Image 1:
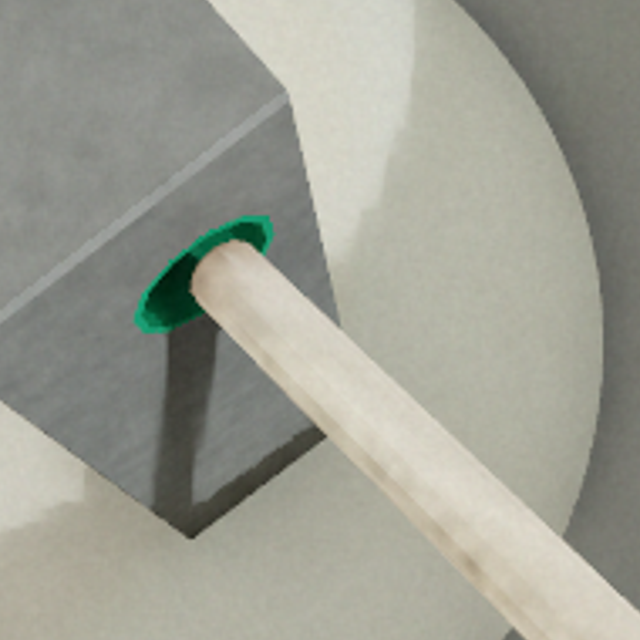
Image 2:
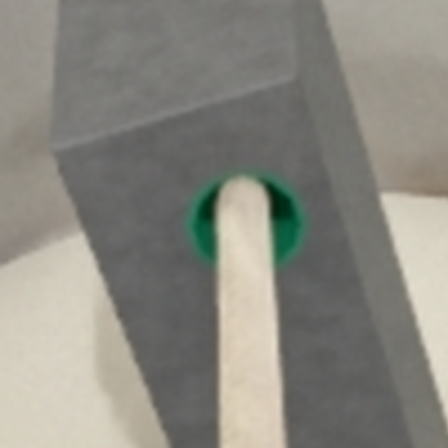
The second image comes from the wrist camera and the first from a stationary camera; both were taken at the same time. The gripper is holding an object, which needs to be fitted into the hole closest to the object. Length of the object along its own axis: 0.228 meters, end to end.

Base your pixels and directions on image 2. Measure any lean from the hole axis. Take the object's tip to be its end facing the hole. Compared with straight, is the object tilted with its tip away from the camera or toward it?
It's tilted with its tip away from the camera.
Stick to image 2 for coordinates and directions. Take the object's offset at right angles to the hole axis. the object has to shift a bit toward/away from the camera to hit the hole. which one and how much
away, 4 mm
